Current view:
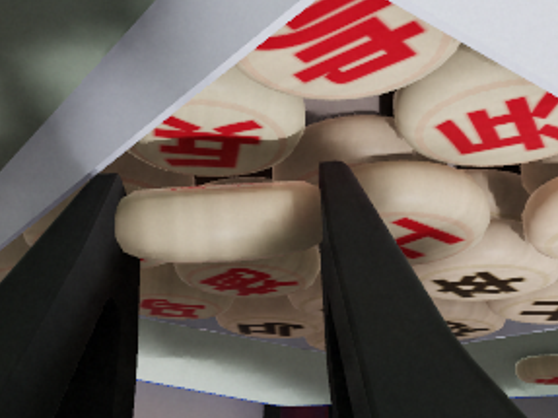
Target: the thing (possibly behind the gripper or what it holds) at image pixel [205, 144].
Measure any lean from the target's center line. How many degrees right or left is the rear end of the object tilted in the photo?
7° right.
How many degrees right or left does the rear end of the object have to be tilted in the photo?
7° left.
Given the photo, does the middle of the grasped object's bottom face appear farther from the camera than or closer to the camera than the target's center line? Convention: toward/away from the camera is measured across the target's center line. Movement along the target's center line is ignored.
Closer
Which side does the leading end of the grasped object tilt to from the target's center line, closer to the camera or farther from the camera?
Closer
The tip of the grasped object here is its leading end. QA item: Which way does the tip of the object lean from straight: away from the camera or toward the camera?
The tip leans 25° toward the camera.
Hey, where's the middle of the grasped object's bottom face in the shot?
[219, 185]
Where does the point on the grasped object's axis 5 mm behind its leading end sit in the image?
[222, 226]
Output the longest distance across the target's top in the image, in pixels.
185 px
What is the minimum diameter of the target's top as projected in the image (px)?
86 px
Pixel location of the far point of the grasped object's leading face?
[214, 184]
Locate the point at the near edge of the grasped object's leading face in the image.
[227, 187]
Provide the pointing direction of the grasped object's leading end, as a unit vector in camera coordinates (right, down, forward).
[-0.06, -1.00, -0.04]
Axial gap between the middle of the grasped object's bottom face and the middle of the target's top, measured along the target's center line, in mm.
8.1 mm
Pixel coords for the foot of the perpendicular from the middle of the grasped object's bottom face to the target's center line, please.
[201, 199]
